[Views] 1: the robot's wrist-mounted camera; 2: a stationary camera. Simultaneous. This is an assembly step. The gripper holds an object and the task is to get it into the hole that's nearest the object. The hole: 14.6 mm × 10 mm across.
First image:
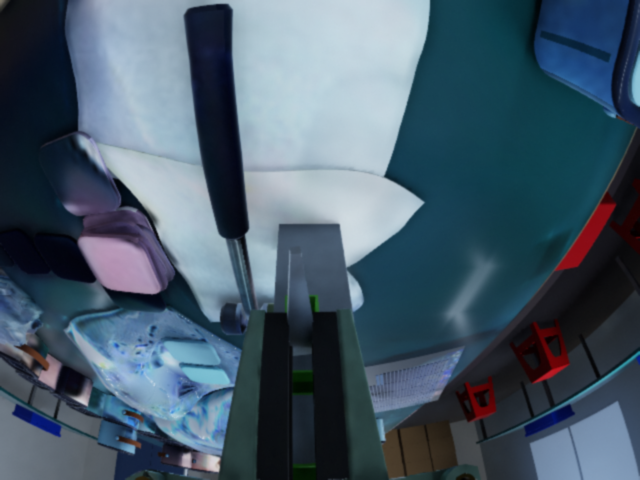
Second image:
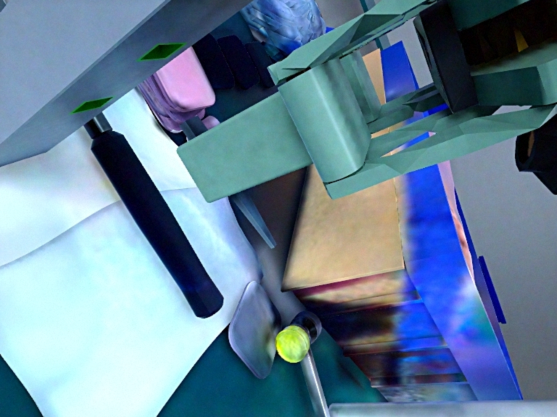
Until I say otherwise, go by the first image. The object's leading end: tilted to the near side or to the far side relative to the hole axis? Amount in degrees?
6° to the far side
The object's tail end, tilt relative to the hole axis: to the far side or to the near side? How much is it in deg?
6° to the near side
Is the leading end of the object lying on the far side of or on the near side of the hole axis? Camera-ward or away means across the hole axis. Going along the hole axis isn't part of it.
Far side
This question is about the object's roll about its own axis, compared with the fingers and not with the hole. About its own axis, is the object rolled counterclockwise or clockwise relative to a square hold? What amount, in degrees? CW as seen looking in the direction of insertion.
6° counterclockwise
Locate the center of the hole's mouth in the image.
(303, 382)
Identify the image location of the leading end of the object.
(302, 350)
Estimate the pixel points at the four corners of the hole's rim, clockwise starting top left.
(287, 372), (319, 371), (320, 392), (287, 392)
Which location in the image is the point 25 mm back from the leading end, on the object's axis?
(300, 323)
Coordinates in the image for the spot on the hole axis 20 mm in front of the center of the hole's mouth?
(303, 366)
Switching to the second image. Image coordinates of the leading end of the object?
(188, 120)
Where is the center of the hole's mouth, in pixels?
(162, 51)
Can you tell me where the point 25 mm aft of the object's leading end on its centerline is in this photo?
(225, 174)
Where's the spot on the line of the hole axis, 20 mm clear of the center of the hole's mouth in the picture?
(191, 104)
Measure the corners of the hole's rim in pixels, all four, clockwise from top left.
(139, 60), (158, 44), (183, 44), (165, 57)
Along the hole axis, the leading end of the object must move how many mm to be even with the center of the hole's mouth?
24.5 mm
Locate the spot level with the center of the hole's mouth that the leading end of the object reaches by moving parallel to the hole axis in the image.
(153, 58)
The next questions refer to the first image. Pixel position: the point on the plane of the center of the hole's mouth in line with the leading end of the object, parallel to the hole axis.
(303, 372)
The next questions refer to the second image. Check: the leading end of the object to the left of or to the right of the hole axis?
Left
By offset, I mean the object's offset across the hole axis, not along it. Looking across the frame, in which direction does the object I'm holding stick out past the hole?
To the left.
